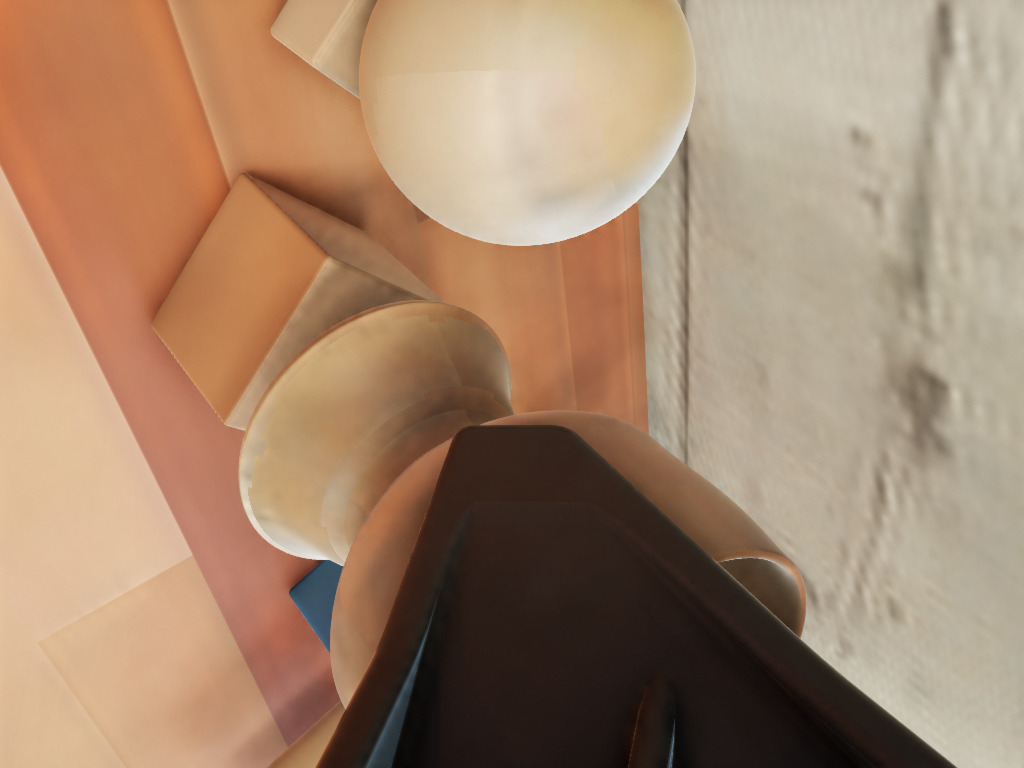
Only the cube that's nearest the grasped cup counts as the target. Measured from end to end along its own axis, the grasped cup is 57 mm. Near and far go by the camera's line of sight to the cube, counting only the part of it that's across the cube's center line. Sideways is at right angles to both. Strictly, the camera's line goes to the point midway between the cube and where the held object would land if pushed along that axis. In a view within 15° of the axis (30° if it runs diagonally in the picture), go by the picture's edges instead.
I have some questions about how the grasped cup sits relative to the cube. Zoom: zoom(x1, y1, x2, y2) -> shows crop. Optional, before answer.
zoom(0, 70, 630, 700)
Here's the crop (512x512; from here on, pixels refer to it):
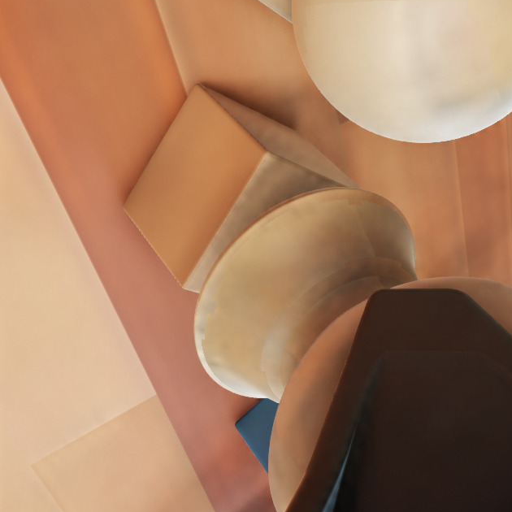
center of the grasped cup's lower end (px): [305, 291]
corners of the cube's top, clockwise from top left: [269, 150], [374, 201], [292, 322], [179, 288]
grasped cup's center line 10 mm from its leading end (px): [335, 325]
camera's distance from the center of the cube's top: 17.4 cm
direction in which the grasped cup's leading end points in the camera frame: [-0.56, -0.53, 0.64]
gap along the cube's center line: 18 mm
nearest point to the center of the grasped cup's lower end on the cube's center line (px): [332, 297]
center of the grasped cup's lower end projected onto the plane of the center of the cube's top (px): [255, 235]
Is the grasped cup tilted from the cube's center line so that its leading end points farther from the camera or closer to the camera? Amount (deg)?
farther, 0.3°
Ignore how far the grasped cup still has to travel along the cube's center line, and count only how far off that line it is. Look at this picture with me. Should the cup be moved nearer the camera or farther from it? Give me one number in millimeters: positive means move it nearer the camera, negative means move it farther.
-6 mm
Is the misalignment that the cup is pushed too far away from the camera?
No
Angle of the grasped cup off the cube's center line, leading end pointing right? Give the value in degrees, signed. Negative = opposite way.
0.4
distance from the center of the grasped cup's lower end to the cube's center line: 6 mm
